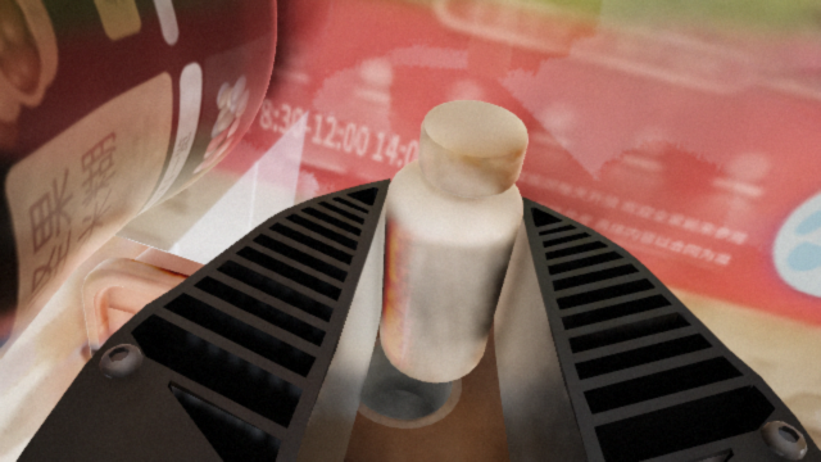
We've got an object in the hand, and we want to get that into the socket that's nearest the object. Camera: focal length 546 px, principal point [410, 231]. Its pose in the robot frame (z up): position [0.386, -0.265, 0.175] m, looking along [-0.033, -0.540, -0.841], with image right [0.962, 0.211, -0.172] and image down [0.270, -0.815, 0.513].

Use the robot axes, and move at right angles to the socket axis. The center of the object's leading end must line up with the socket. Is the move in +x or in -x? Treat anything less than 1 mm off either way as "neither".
-x

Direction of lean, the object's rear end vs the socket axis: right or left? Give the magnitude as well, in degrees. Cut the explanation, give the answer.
0°

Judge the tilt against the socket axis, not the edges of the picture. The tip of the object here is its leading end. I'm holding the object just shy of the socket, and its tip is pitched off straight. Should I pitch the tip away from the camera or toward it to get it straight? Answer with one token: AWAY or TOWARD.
TOWARD

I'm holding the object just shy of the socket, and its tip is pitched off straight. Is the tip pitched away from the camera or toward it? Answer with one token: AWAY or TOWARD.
AWAY

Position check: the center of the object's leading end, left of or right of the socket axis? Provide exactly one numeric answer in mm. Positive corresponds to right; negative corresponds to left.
4.9

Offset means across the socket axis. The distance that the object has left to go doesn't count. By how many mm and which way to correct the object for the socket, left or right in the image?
4.9 mm left

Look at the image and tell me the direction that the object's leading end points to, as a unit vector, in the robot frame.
[0.10, -0.98, -0.19]

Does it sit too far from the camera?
No.

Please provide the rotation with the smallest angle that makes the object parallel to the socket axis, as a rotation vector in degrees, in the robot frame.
[-11, -1, 0]
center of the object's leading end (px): [432, 340]
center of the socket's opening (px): [402, 377]
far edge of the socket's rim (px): [408, 342]
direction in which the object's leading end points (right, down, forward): [-0.07, 0.73, 0.68]
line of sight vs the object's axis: 36°

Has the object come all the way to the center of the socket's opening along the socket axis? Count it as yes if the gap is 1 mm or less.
no
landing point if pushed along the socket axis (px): [423, 391]
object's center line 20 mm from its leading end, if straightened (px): [446, 257]
